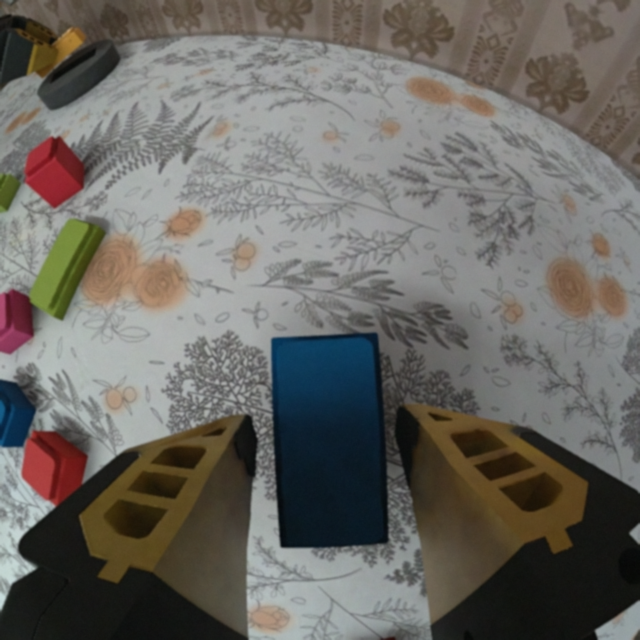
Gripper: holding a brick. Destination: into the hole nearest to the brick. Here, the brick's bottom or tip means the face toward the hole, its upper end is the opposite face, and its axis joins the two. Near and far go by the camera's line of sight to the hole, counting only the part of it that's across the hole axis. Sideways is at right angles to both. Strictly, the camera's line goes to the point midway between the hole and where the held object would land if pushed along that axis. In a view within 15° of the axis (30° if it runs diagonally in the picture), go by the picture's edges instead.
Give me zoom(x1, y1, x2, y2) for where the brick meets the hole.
zoom(30, 0, 140, 110)
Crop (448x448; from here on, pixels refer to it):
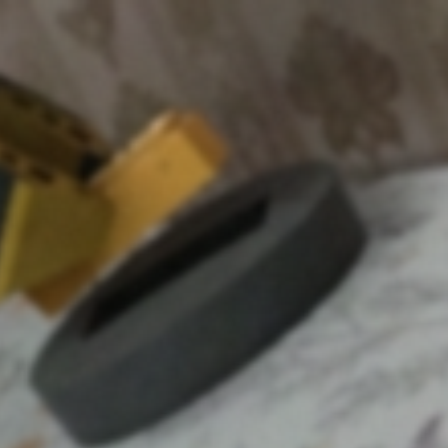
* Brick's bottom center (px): x=138, y=233
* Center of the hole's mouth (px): x=175, y=264
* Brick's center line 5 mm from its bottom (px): x=129, y=222
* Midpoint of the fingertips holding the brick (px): x=120, y=211
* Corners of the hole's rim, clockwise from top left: x=95, y=303, x=271, y=192, x=265, y=225, x=80, y=344
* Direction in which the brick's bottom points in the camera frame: [0.22, 0.26, 0.94]
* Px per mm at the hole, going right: 3.4
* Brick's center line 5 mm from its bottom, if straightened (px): x=131, y=221
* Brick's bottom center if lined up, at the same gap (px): x=149, y=222
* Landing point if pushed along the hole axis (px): x=165, y=275
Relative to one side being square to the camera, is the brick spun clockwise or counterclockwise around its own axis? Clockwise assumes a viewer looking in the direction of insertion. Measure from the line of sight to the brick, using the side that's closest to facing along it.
Clockwise
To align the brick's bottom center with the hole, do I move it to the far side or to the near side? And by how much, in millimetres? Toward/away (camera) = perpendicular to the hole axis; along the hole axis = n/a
Can't tell exactly from this view: somewhere between 8 mm to the near side and 15 mm to the far side. A closer look or another angle would help.
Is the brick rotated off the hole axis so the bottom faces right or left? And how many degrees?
Right, 9°
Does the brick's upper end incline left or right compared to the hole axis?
Left
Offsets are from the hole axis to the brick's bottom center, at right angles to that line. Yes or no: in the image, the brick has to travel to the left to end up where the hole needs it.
No
